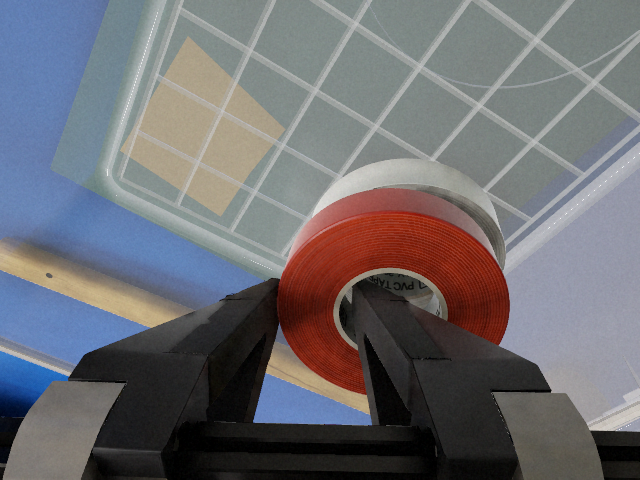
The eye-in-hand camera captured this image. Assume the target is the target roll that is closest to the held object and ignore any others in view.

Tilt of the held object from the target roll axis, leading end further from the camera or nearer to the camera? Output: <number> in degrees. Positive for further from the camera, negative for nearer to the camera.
11
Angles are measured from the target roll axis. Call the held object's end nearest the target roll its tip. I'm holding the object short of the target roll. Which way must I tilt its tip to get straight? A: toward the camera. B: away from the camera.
A
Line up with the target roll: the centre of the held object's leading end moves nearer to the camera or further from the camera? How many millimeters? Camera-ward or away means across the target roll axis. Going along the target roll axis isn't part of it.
Further, 3.5 mm
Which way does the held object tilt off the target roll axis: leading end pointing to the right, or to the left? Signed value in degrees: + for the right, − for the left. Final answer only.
0
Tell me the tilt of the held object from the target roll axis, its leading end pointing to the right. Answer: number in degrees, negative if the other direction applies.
0
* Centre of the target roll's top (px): (402, 266)
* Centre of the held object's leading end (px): (388, 284)
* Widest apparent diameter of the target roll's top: 201 px
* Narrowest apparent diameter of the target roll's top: 146 px
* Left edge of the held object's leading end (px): (287, 287)
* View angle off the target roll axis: 43°
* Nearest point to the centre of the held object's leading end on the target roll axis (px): (403, 290)
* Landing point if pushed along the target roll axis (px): (388, 260)
